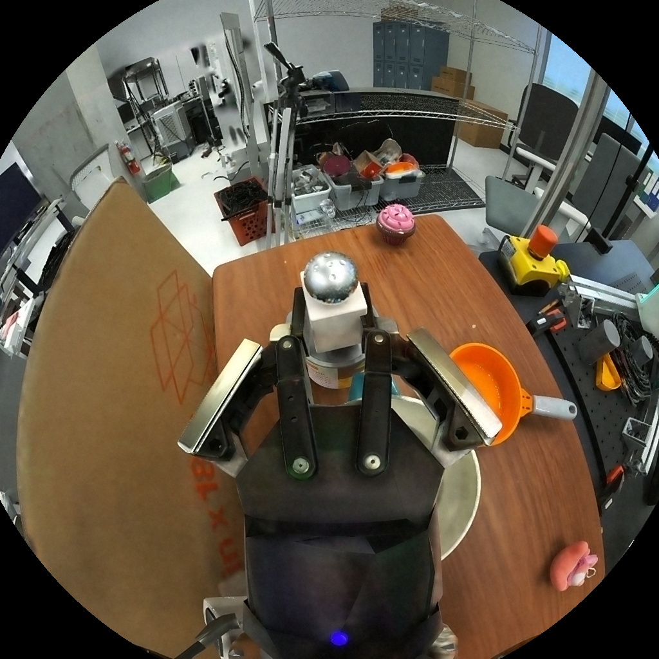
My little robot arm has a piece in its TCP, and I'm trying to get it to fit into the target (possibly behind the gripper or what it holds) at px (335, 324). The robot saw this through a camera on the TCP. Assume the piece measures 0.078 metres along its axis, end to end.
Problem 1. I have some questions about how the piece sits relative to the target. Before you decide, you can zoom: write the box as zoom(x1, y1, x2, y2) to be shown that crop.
zoom(240, 180, 500, 440)
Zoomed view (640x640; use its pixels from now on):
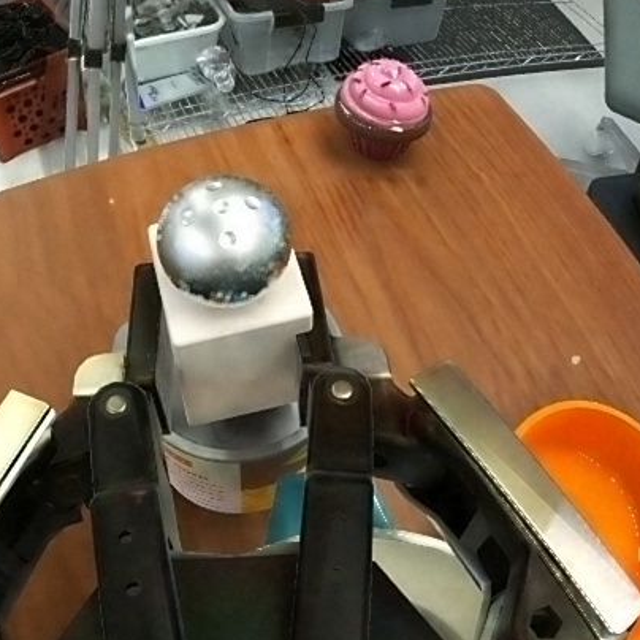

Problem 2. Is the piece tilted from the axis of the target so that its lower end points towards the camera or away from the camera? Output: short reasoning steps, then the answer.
Lower end at (235, 356)
50 mm back along its center line: (227, 279)
If it were straight, that would be at (227, 242)
The difference has a component of 34.6 px towards the camera
At about 3.55 px/mm, that's 34.6 / 3.55 = 9.7 mm
Its tail end leans asin(9.7 / 50) = 11° that way, so its lower end points away from the camera
Answer: Away

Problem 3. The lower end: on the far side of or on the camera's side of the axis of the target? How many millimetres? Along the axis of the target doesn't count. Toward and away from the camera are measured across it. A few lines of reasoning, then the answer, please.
Lower end at (235, 356), target at (236, 356)
Gap along the axis ≈ 4.2 mm
Pushed straight in, it lands at (236, 364)
Its miss has a component of 7.8 px towards the camera
Scale that way ≈ 2.94 px/mm
Offset = 7.8 / 2.94 = 2.7 mm
Answer: 2.7 mm to the camera's side

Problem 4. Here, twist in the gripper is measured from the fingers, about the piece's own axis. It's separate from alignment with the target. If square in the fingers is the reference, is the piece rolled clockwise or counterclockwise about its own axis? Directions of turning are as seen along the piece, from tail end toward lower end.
Counterclockwise
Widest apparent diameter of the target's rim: 199 px
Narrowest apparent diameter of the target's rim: 170 px
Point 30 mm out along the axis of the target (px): (231, 296)
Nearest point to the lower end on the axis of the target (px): (235, 348)
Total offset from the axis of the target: 2.7 mm
